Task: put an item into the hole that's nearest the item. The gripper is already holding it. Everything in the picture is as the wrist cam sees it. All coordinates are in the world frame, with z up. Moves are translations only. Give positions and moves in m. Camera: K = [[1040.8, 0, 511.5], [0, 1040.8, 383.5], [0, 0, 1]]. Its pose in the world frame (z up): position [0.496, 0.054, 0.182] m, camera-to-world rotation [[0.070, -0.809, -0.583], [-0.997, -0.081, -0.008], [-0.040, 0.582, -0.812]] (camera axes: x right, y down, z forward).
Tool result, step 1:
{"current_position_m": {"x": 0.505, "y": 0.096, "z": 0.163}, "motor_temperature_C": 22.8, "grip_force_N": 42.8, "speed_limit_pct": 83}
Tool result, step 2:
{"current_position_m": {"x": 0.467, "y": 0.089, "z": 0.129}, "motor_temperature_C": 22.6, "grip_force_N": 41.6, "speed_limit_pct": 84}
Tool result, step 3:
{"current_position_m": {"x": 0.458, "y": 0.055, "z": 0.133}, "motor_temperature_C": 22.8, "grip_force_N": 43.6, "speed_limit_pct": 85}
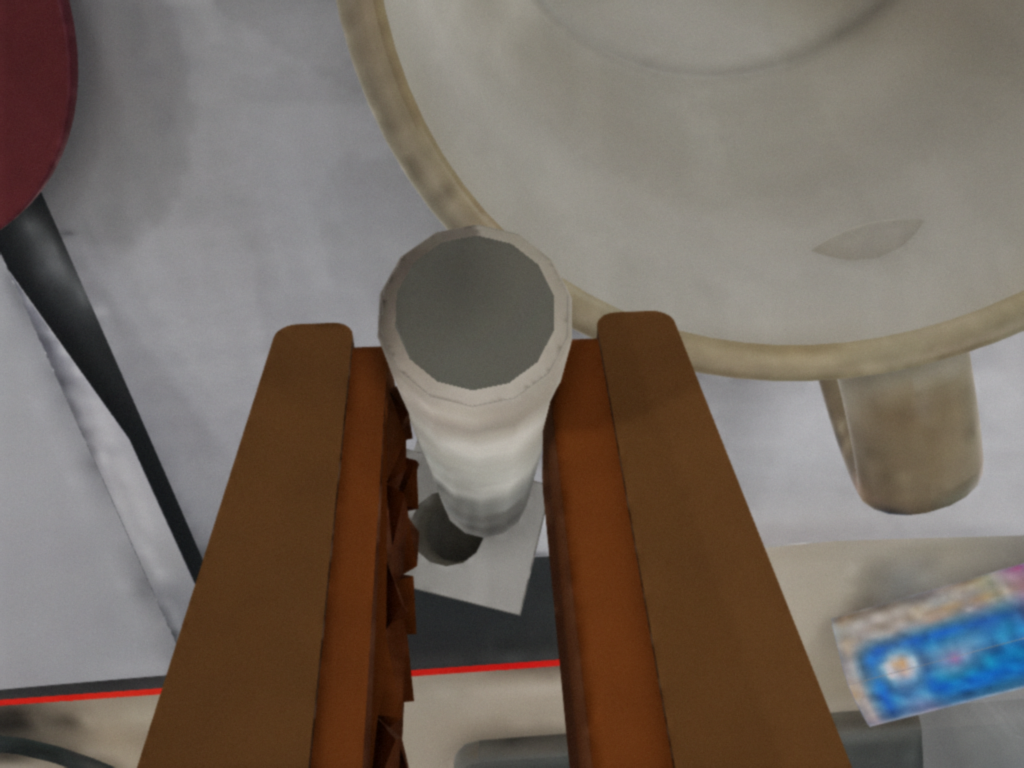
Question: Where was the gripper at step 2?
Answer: {"x": 0.467, "y": 0.089, "z": 0.129}

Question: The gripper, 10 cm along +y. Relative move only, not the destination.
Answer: {"x": 0.000, "y": 0.100, "z": 0.000}
